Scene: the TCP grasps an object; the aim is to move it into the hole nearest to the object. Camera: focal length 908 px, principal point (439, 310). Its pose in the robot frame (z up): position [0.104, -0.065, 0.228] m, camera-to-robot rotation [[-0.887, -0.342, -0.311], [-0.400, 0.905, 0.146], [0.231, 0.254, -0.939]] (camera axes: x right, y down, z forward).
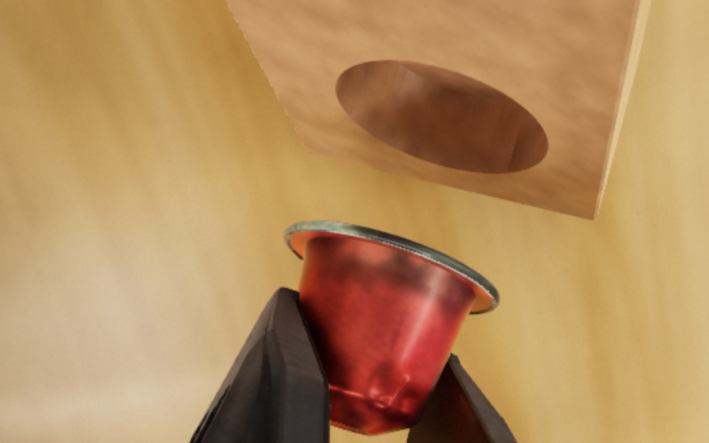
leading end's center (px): (393, 266)
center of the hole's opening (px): (441, 122)
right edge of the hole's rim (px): (545, 156)
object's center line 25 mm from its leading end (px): (346, 410)
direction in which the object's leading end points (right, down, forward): [0.29, -0.93, 0.22]
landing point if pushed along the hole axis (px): (441, 112)
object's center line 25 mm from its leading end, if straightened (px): (347, 411)
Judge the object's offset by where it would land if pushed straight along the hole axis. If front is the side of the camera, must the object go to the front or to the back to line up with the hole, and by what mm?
To the back, 4.1 mm.
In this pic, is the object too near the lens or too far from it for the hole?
Too near
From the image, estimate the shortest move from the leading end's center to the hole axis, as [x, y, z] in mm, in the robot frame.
[-1.4, 1.5, -3.6]
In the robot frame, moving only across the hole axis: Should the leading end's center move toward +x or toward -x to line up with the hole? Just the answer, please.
-x
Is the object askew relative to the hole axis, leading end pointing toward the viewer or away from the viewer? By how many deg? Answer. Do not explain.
0°
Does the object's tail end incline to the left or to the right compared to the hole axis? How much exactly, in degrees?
0°
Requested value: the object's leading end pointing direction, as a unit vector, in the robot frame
[-0.01, -0.93, -0.38]
